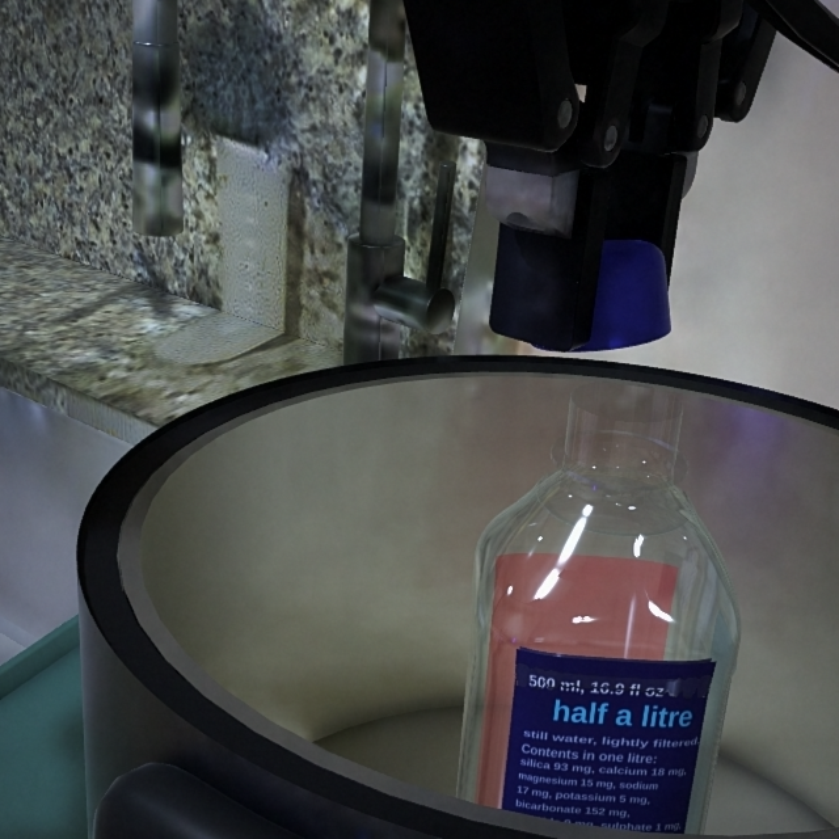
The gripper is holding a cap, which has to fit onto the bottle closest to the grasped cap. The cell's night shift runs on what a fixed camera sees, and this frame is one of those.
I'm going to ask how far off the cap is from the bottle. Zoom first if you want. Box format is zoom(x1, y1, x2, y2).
zoom(390, 220, 740, 570)
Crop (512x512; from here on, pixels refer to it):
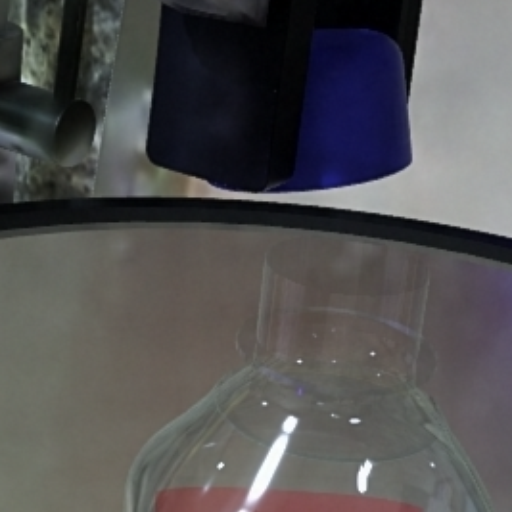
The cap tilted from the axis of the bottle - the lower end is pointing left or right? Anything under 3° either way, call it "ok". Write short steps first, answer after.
Lower end at x=308, y=171
10 mm back along its center line: x=303, y=106
If it were straight, that would be at x=316, y=108
The difference has a component of 13.5 px left
At about 6.68 px/mm, that's 13.5 / 6.68 = 2.0 mm
Its upper end leans asin(2.0 / 10) = 12° that way, so its lower end points right
Answer: Right
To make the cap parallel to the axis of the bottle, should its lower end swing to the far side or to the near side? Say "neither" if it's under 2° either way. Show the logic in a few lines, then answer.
Lower end at x=308, y=171
10 mm back along its center line: x=303, y=106
If it were straight, that would be at x=316, y=108
The difference has a component of 2.1 px to the far side
At about 1.85 px/mm, that's 2.1 / 1.85 = 1.1 mm
Its upper end leans asin(1.1 / 10) = 6° that way, so its lower end points to the near side
Answer: Far side
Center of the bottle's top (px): x=347, y=264
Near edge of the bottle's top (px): x=344, y=294
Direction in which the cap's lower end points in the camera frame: [0.12, 0.96, 0.23]
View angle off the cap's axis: 79°
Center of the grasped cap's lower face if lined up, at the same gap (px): x=358, y=176
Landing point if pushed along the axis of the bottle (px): x=298, y=259
